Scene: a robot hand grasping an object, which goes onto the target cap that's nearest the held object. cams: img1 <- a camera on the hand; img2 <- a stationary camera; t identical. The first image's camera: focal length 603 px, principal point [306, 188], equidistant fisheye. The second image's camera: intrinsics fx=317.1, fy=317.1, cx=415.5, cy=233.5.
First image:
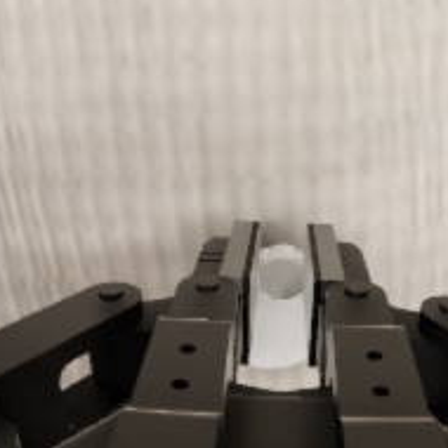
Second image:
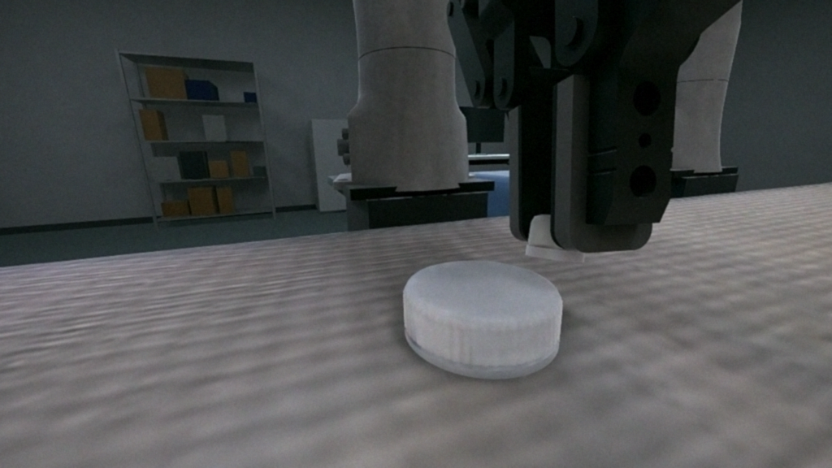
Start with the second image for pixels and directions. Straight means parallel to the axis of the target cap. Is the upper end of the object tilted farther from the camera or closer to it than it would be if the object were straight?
farther

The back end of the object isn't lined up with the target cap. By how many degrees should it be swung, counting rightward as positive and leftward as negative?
-3°

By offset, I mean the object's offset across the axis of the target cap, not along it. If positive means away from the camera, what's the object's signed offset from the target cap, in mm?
+10.6 mm

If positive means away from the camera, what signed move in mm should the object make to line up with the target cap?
-10.6 mm

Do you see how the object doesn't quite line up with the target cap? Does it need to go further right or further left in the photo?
It needs to go further left.

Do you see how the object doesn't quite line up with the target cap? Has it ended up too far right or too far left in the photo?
It's ended up too far right.

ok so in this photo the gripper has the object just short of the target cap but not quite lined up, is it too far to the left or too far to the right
too far to the right
